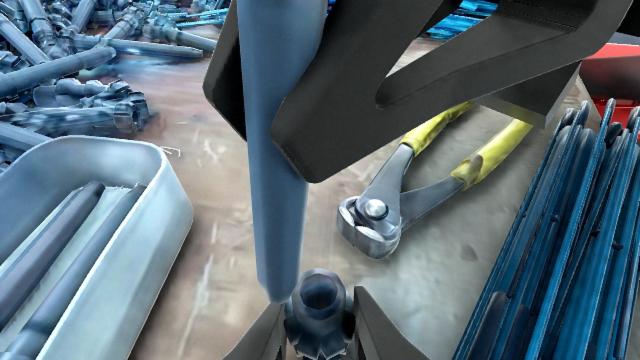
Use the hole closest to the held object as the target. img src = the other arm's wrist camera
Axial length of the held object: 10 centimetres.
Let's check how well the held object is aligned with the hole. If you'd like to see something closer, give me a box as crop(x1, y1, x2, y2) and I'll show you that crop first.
crop(190, 180, 370, 360)
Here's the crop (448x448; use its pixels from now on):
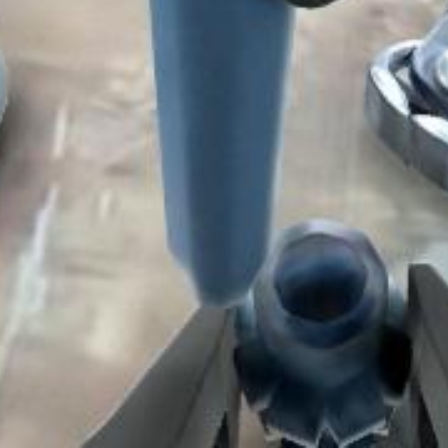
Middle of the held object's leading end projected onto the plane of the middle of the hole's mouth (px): [224, 298]
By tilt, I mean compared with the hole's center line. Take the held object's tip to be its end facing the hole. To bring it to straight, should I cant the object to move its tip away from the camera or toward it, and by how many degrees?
Tip away from the camera, 2°
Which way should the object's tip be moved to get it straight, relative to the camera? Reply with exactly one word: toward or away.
away
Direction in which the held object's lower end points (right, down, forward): [-0.09, 0.72, 0.68]
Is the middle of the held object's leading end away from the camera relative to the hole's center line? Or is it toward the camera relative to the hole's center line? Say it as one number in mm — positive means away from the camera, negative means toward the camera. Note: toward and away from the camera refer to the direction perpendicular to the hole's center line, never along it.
-0.8
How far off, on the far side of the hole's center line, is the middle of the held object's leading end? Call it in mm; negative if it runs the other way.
-0.8
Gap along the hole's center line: 4.7 mm
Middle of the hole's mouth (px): [320, 276]
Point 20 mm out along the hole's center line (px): [316, 180]
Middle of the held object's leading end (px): [220, 279]
